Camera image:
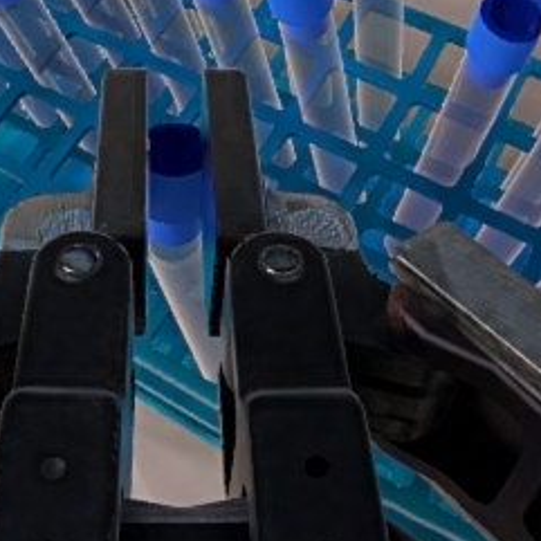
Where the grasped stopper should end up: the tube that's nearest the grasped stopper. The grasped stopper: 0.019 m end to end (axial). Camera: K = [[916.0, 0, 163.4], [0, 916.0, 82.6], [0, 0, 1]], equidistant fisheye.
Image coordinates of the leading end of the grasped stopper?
x=173, y=228
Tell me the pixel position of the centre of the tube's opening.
x=174, y=236
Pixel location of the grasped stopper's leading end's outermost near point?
x=183, y=248
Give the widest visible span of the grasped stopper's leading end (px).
57 px
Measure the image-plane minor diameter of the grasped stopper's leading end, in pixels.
42 px
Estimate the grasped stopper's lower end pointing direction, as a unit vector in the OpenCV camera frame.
[0.00, 0.79, 0.61]
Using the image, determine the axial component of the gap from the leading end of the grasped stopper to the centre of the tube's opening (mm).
3.9 mm
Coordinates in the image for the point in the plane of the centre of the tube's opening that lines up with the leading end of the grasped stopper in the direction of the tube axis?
x=177, y=238
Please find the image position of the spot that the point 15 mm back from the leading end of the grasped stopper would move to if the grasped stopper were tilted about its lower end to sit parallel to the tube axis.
x=158, y=188
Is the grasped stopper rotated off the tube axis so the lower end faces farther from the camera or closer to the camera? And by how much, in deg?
closer, 14°
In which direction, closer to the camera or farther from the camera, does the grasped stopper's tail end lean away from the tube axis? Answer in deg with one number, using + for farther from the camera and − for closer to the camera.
14
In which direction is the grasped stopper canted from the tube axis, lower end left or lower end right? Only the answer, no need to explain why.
left
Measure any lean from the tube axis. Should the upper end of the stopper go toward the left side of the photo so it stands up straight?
Yes
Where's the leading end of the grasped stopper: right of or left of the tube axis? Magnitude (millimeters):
right, 0.4 mm
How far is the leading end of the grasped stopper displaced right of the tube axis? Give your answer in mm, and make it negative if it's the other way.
0.4
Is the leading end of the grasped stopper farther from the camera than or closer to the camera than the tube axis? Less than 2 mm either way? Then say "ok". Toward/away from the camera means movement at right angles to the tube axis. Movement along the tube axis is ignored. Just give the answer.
ok
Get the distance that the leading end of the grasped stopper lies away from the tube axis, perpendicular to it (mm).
0.6 mm
